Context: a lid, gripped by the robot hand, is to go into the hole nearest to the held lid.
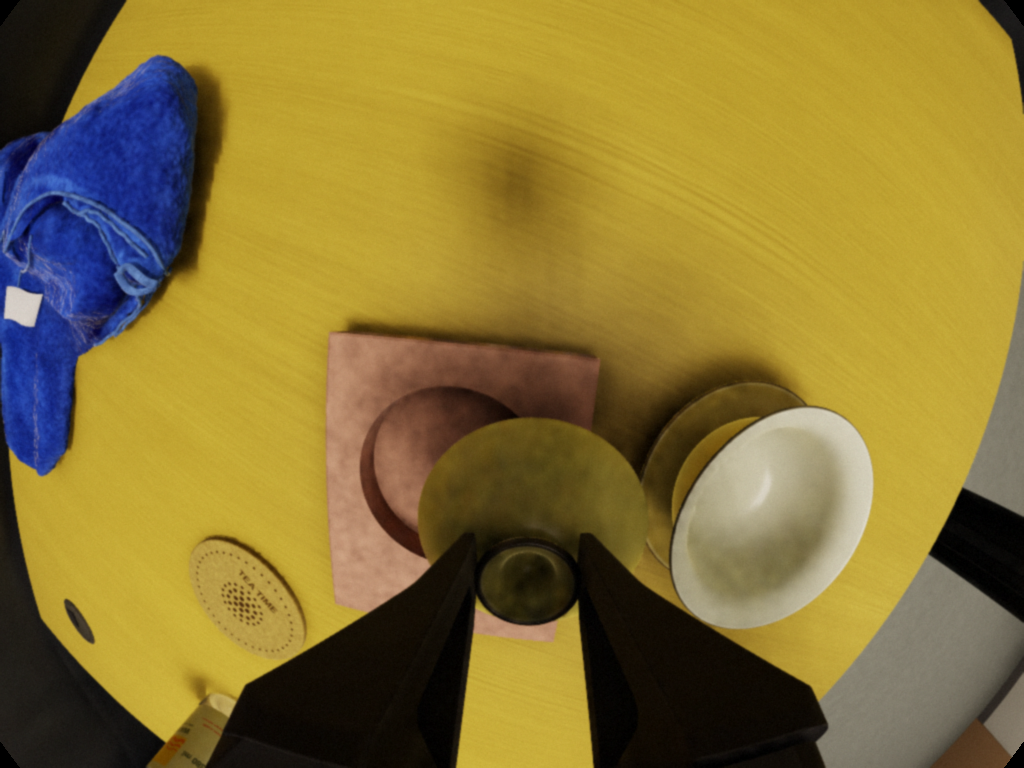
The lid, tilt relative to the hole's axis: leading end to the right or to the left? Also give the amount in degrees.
right, 1°
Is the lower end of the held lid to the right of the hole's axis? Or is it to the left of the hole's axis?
right
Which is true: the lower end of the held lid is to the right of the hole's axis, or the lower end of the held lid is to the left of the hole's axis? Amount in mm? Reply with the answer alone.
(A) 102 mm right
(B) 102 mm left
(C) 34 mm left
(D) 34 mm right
D
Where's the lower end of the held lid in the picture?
(532, 530)
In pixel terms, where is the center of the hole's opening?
(449, 482)
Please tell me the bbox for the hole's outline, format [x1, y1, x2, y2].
[359, 386, 546, 564]
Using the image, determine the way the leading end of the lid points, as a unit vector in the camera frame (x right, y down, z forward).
[0.08, -0.13, 0.99]
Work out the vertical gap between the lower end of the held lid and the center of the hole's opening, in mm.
35 mm
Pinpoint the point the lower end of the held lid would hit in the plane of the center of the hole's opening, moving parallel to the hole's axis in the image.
(534, 490)
